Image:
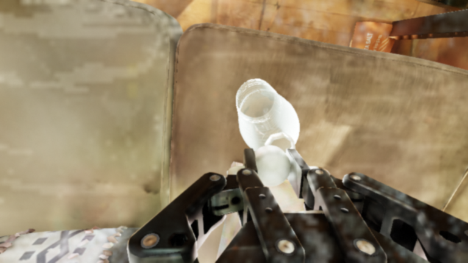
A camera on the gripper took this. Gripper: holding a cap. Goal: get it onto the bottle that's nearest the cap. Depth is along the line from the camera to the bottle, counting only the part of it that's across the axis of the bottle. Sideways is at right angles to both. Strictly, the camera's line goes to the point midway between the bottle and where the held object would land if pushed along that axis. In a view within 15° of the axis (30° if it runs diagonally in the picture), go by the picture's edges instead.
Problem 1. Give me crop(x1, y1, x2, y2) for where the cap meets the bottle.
crop(190, 100, 290, 200)
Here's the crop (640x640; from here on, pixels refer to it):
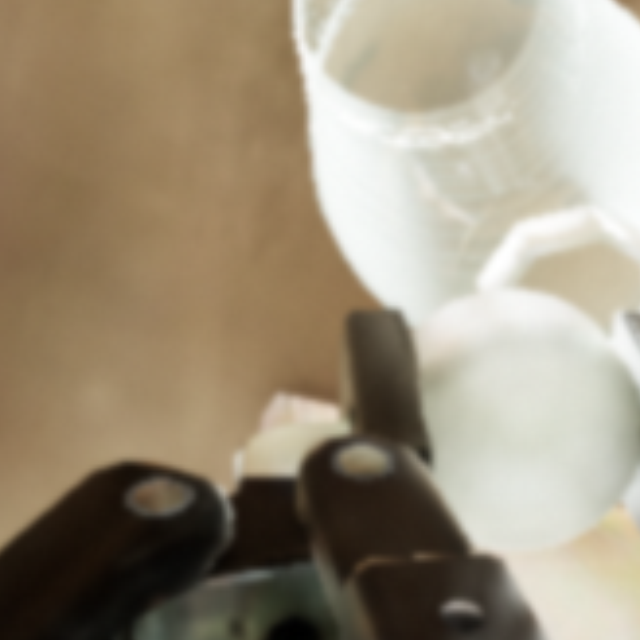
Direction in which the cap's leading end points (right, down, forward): [-0.02, -0.26, 0.97]
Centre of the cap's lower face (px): [503, 401]
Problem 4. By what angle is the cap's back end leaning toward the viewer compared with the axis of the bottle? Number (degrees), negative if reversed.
6
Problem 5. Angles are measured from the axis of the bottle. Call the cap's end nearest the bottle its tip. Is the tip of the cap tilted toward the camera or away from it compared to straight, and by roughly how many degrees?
Away from the camera, 6°
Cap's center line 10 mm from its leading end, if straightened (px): [517, 444]
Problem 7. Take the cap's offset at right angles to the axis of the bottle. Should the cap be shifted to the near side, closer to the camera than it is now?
Yes
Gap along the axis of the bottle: 7.7 mm
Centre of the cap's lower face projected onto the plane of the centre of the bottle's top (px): [493, 370]
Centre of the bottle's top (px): [583, 318]
